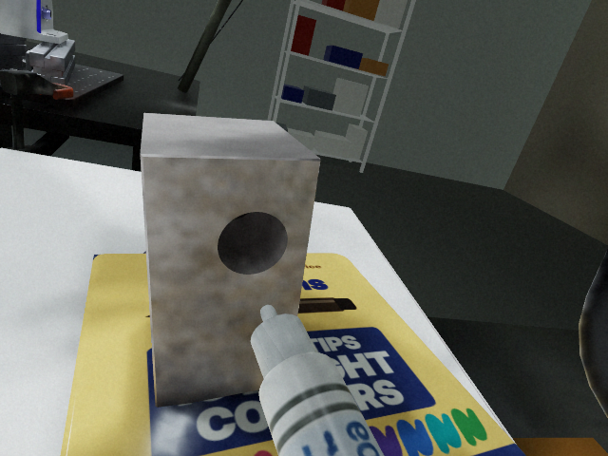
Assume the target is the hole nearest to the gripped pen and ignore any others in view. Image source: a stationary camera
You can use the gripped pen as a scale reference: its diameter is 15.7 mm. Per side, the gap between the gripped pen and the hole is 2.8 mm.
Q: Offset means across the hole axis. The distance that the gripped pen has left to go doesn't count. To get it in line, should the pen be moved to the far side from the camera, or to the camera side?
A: To the far side from the camera, 1.8 mm.
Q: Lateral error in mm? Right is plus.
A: -3.6 mm
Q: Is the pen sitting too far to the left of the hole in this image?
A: Yes
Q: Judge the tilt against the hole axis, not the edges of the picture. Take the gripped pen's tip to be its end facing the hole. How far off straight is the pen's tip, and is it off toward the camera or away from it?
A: 9°, toward the camera
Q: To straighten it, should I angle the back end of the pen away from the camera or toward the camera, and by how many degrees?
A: Toward the camera, 9 degrees
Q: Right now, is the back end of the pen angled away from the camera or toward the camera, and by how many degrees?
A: Away from the camera, 9 degrees
